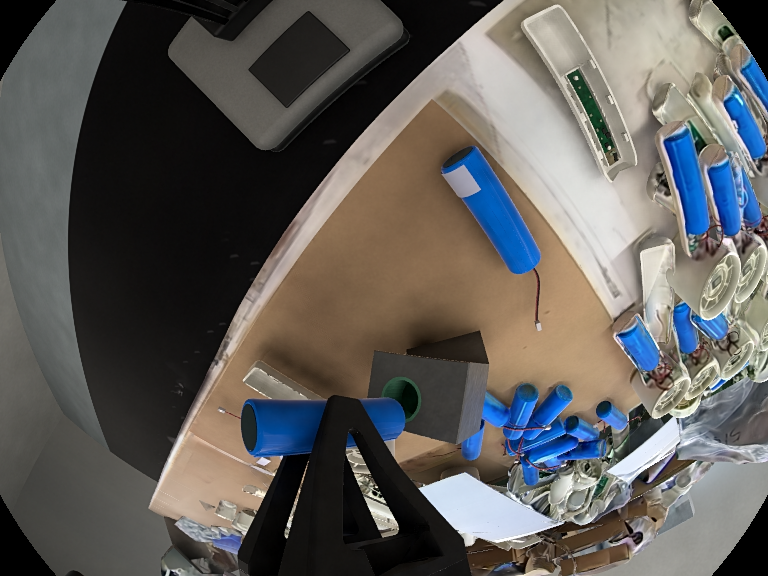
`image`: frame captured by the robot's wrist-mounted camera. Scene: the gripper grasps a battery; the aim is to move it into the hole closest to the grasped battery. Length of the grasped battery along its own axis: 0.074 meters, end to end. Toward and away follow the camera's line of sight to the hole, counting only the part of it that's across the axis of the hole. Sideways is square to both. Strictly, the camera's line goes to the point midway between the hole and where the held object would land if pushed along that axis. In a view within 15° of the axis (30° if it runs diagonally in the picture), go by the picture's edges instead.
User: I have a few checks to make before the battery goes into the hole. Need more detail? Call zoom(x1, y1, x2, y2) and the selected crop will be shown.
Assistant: zoom(200, 240, 490, 530)
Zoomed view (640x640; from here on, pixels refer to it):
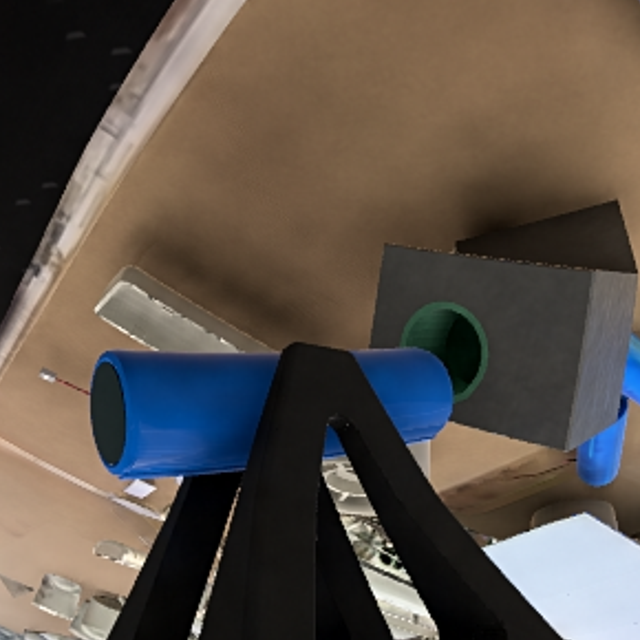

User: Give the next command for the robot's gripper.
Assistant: Tilt the battery's tail end 11° closer to the camera, pivoting on its leading end. Shift the battery 10 mm up in the image and 5 mm farther from the camera. Then slide it straight in.
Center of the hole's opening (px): [442, 353]
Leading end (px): [420, 394]
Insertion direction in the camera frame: [0.56, 0.25, 0.79]
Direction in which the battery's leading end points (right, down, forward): [0.72, 0.21, 0.67]
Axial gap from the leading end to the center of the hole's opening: 21 mm
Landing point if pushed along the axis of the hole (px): [464, 385]
